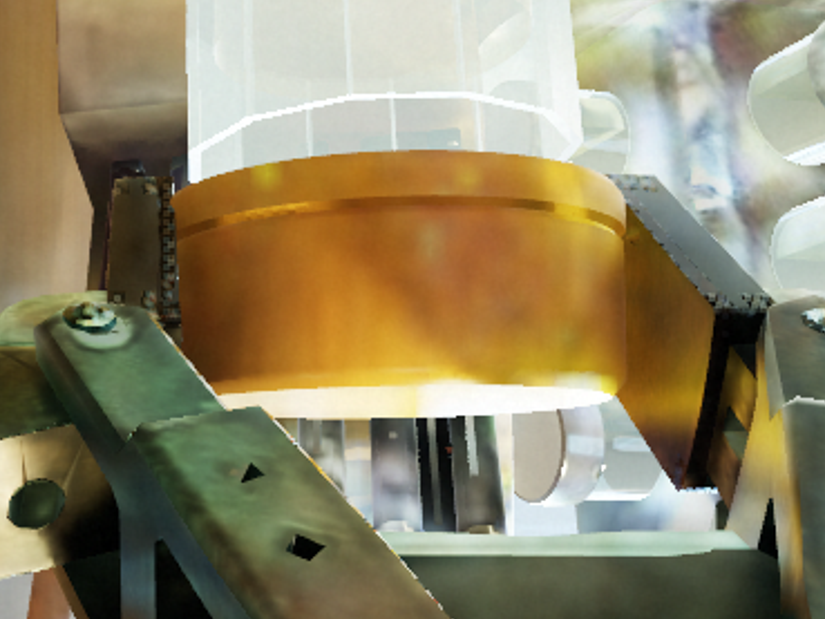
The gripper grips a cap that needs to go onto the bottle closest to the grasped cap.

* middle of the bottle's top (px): (377, 164)
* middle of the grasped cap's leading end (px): (383, 207)
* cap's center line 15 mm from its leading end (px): (387, 330)
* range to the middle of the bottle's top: 16.8 cm
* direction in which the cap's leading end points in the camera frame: [0.01, -0.98, 0.19]
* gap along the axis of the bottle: 6.6 mm
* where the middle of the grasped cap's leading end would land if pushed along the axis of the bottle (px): (380, 155)
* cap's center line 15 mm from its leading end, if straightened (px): (392, 329)
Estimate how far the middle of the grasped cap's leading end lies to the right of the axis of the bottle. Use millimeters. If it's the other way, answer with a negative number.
0.4
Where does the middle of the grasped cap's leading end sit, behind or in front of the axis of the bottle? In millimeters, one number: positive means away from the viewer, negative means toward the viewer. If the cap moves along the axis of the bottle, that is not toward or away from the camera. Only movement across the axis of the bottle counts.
-3.3
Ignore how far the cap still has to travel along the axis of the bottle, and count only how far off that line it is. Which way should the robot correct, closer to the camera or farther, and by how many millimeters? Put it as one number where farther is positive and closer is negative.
+3.3 mm
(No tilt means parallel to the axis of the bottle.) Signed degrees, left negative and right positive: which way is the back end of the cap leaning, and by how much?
-1.9°
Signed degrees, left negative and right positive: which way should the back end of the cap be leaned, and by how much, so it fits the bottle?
+1.9°
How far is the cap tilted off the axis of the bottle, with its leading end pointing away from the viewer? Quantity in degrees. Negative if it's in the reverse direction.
-3.2
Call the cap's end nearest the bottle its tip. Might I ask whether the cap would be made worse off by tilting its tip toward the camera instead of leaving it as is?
Yes
